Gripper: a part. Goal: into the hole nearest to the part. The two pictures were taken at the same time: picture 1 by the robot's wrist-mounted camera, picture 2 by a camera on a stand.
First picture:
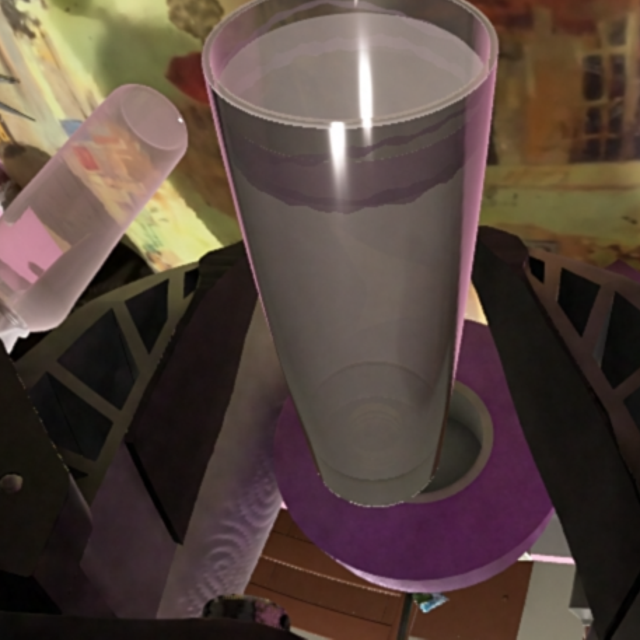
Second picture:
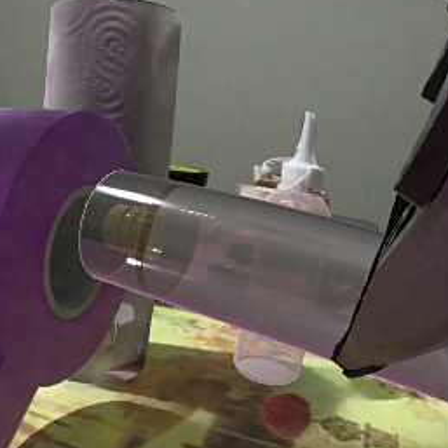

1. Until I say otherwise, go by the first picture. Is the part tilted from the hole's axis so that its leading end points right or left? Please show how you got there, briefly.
Leading end at (376, 448)
50 mm back along its center line: (371, 381)
If it were straight, that would be at (344, 382)
The difference has a component of 25.2 px right
At about 3.83 px/mm, that's 25.2 / 3.83 = 6.6 mm
Its back end leans asin(6.6 / 50) = 8° that way, so its leading end points left
Answer: Left

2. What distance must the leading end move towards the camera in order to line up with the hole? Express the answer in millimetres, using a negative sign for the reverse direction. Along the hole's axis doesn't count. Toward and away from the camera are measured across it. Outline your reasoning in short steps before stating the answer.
The first picture: leading end at (376, 448), hole at (419, 435)
The second picture: leading end at (113, 225), hole at (81, 252)
Let g be the gap along the axis, d the offset away from the first picture's camera, and s the offset to the right in the first picture
s ≈ -15.0 mm
In the first picture it looks -0.5 mm out along the axis: 0.39 g + 0.92 d + 0.09 s = -0.5
In the second picture it looks 9.4 mm out along the axis: 0.88 g + 0.36 d - 0.3 s = 9.4
Solving: g = 6.3 mm, d = -1.7 mm
Answer: -1.7
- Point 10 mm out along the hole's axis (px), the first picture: (416, 424)
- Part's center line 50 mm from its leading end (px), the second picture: (236, 259)
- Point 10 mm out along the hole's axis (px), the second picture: (105, 258)
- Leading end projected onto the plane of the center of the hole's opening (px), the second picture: (98, 222)
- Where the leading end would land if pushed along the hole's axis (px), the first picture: (379, 454)

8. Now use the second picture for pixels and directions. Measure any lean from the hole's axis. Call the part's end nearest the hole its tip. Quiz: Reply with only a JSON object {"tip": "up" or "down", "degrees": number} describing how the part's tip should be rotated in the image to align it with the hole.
{"tip": "down", "degrees": 4}

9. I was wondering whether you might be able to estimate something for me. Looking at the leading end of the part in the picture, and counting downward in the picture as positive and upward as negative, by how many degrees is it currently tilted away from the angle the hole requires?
-4°
